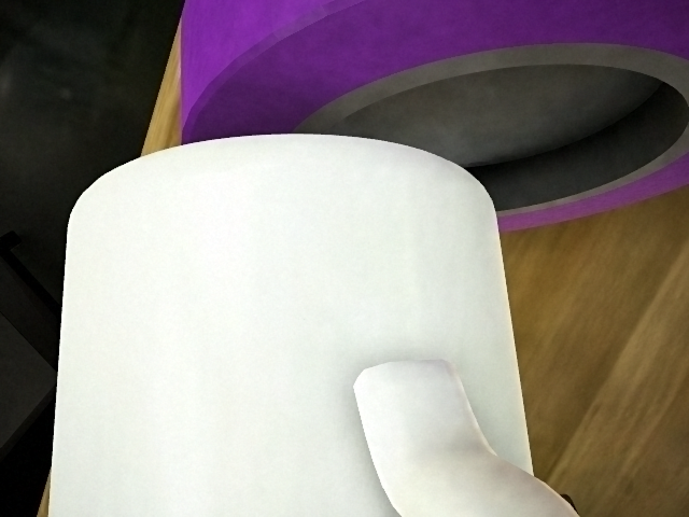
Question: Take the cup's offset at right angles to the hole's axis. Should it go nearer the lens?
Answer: No
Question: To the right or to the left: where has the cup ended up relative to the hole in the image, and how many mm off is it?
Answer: To the left, 35.3 mm
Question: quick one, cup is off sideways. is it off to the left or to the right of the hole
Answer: to the left
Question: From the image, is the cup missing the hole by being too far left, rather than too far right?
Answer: Yes
